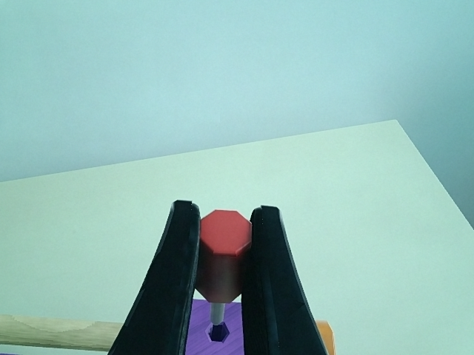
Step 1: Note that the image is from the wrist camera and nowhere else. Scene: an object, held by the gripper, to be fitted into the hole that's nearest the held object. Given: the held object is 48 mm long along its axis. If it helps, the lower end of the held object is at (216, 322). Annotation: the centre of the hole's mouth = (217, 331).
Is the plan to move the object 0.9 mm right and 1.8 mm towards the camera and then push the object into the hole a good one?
Not yet. That move goes the wrong way. Swing the object's top 3.8° towards the camera, pivoting on its leading end. Move the object 0.9 mm right and 1.8 mm away from the camera. Then slide it straight in.
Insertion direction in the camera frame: [-0.09, 0.62, 0.78]
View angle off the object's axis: 25.2°
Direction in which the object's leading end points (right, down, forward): [-0.08, 0.67, 0.73]
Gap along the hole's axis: 12.5 mm
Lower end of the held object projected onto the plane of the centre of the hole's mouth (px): (213, 336)
